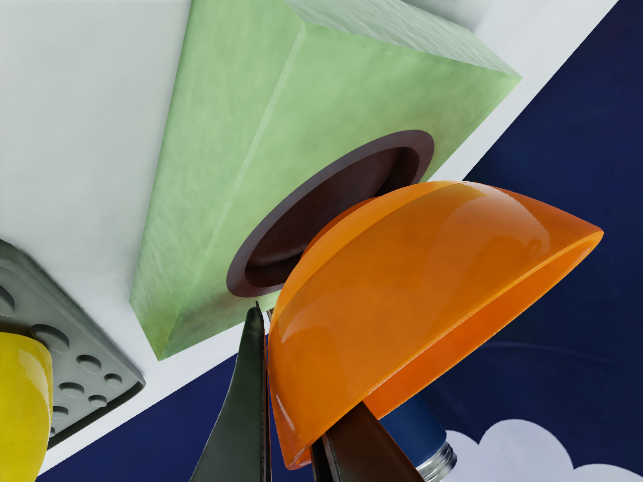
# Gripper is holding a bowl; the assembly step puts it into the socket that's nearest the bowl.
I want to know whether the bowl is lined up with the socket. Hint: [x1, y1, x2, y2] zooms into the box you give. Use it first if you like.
[160, 70, 530, 440]
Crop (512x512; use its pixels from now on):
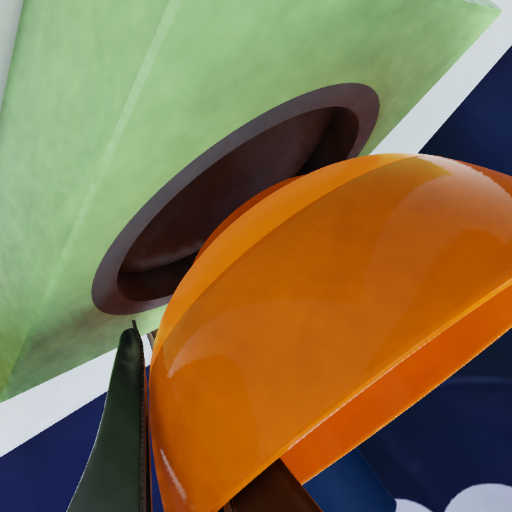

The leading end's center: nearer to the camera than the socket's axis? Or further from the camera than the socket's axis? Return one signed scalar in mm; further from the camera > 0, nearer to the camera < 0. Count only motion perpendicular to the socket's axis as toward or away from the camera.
4.1

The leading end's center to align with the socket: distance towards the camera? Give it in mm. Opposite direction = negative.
4.1

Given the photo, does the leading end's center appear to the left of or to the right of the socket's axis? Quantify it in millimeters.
Right, 0.6 mm

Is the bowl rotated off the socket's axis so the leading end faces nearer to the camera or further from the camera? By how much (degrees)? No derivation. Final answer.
Further, 12.2°

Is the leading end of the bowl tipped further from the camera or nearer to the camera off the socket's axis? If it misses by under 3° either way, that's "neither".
Further

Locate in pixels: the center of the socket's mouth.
[243, 215]

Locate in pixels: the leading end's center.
[267, 243]

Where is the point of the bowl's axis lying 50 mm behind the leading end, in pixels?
[382, 387]

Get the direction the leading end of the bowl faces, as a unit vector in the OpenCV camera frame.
[-0.52, -0.70, 0.49]

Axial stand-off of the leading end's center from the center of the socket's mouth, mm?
9.8 mm

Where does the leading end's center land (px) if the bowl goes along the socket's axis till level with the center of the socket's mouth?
[247, 217]

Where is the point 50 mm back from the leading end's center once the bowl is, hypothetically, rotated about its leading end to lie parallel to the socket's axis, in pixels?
[379, 389]
